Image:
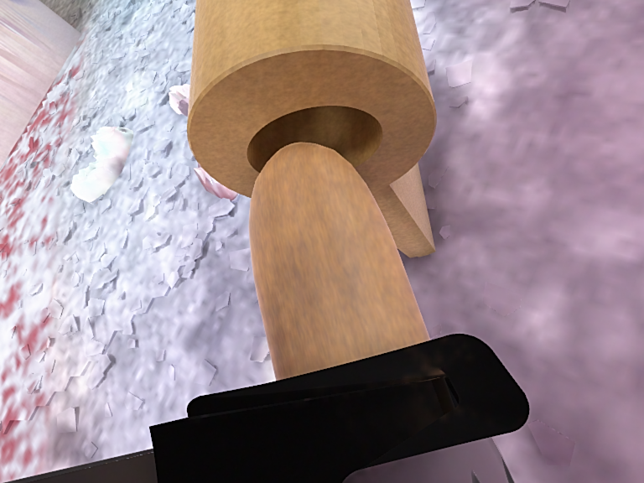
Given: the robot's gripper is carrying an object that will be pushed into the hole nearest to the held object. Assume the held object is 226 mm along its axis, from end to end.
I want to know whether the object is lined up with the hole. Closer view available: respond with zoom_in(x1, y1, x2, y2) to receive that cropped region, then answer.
zoom_in(130, 10, 500, 380)
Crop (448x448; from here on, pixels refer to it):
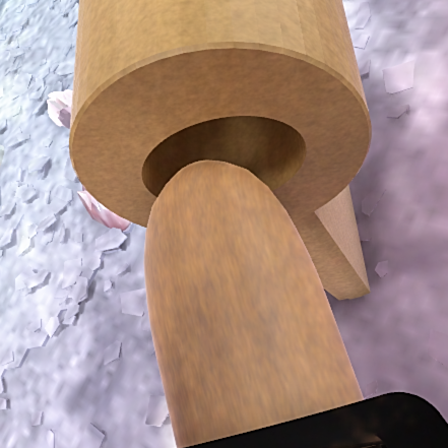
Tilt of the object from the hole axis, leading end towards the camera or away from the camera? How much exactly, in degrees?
towards, 3 degrees
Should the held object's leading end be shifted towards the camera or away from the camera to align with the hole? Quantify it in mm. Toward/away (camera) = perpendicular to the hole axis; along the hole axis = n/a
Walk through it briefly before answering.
Leading end at (195, 170), hole at (222, 168)
Gap along the axis ≈ 1.1 mm
Pushed straight in, it lands at (194, 165)
Its miss has a component of 4.1 px towards the camera
Scale that way ≈ 3.34 px/mm
Offset = 4.1 / 3.34 = 1.2 mm
Final answer: away, 1.2 mm
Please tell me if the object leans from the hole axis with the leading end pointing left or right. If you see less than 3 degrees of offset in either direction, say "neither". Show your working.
Leading end at (195, 170)
30 mm back along its center line: (240, 325)
If it were straight, that would be at (203, 329)
The difference has a component of 37.1 px right
At about 6.32 px/mm, that's 37.1 / 6.32 = 5.9 mm
Its back end leans asin(5.9 / 30) = 11° that way, so its leading end points left
Final answer: left
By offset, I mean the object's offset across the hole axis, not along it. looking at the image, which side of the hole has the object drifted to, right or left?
left
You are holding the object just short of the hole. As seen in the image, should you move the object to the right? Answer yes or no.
Yes
